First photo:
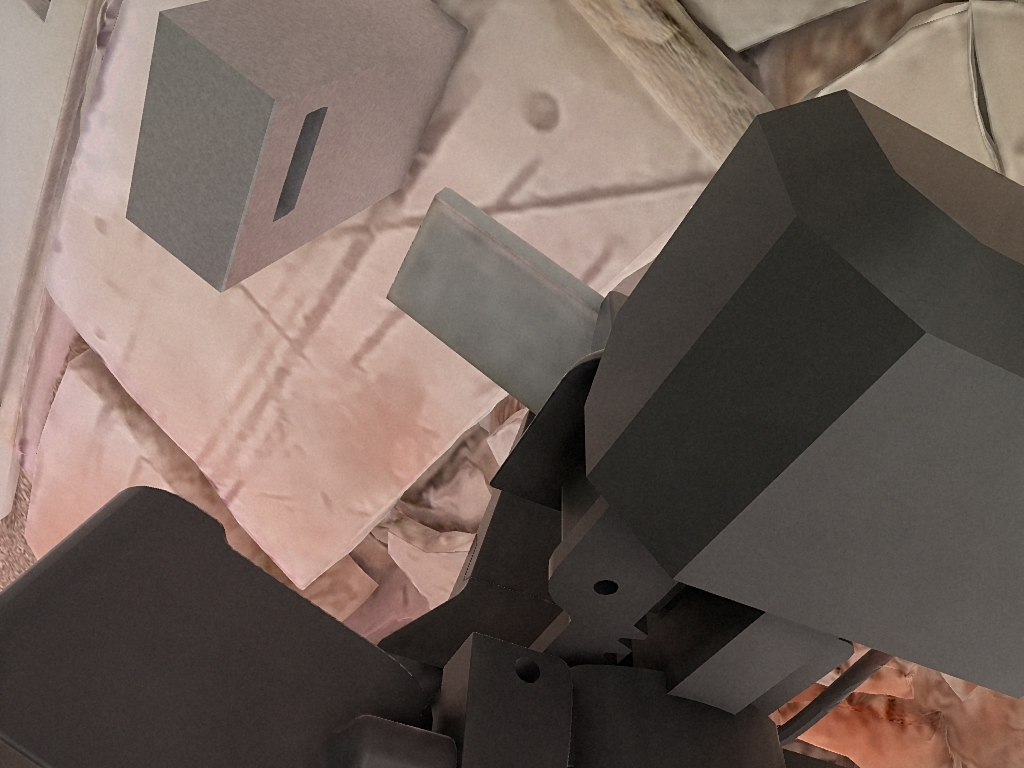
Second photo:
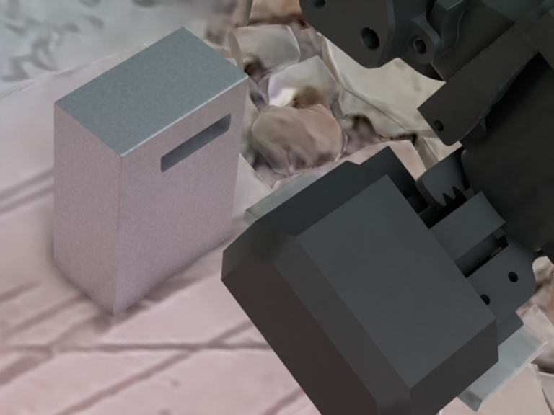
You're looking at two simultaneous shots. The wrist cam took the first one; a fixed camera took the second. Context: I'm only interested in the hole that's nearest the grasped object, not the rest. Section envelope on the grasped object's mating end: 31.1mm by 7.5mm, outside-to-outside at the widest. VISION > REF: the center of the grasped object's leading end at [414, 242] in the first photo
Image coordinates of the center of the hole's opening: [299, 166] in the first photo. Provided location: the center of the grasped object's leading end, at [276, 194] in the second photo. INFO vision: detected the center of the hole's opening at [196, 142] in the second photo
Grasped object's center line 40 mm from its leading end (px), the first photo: [556, 347]
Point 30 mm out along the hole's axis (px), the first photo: [399, 243]
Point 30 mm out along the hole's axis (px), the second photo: [261, 194]
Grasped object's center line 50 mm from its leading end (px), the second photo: [394, 285]
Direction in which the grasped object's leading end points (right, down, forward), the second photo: [-0.72, -0.56, 0.40]
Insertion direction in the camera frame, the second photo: [-0.71, -0.56, 0.42]
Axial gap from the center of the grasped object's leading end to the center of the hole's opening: 33.5 mm
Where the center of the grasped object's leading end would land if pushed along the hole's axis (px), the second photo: [203, 137]
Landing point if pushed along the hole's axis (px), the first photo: [301, 155]
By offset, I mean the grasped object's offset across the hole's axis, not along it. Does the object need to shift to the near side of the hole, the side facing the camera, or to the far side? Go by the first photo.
far
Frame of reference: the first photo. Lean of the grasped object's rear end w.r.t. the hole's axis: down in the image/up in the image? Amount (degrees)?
Up, 1°
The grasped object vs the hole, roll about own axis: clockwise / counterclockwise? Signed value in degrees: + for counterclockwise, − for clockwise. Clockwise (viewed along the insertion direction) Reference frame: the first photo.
-3
